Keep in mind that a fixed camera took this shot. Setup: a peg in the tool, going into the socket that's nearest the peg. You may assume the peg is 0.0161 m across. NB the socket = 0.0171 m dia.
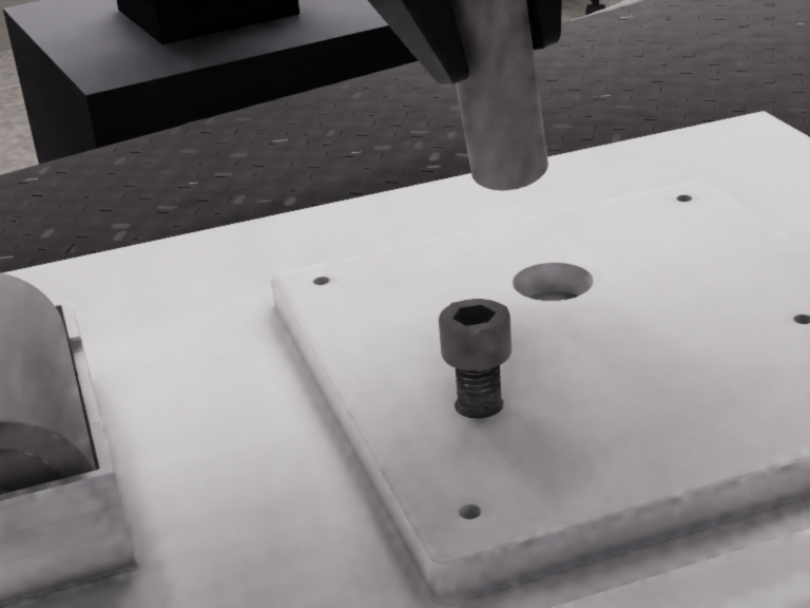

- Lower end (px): (510, 170)
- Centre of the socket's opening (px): (552, 280)
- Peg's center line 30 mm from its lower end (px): (489, 41)
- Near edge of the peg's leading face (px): (511, 191)
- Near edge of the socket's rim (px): (554, 300)
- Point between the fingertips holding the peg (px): (504, 62)
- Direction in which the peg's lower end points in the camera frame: [0.18, 0.77, 0.61]
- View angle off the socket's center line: 62°
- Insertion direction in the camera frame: [0.08, 0.87, 0.48]
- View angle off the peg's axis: 57°
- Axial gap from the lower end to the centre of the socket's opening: 25.3 mm
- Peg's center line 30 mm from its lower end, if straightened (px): (503, 30)
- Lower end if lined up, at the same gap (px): (549, 172)
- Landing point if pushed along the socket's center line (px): (514, 277)

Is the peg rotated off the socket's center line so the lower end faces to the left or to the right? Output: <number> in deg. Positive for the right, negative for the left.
+5

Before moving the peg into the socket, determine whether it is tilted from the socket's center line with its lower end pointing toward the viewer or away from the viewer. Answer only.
Away

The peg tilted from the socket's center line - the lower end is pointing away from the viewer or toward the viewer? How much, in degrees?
Away, 9°

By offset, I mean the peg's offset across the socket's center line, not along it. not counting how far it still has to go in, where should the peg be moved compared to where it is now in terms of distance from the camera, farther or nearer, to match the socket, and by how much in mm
nearer, 2.3 mm

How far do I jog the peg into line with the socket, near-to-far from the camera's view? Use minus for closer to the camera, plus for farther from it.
-2.3 mm
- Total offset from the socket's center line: 8.5 mm
